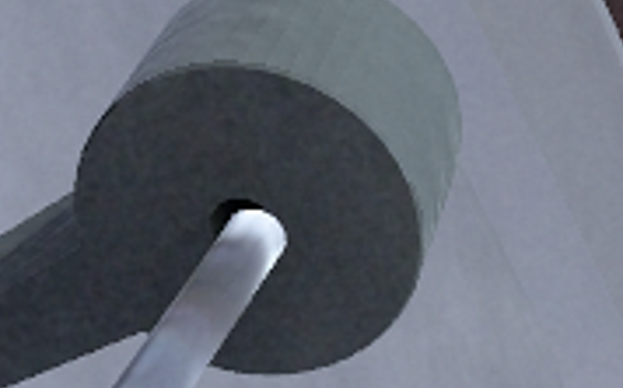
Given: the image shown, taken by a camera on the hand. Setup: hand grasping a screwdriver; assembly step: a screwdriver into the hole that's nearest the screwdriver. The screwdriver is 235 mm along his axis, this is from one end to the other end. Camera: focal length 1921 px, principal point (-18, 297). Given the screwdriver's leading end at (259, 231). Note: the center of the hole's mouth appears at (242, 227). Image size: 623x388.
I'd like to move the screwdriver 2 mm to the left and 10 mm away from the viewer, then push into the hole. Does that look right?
No. Tilt the screwdriver's tail end 5° to the right and 3° toward the viewer, pivoting on its leading end. Then make that move, and guide it straight in.

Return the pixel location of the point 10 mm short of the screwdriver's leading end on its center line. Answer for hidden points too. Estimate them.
(220, 286)

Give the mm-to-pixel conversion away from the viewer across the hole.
8.5

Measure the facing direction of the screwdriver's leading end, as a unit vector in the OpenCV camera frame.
[0.45, -0.50, 0.74]

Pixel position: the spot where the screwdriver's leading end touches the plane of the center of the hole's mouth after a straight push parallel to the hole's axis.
(295, 158)
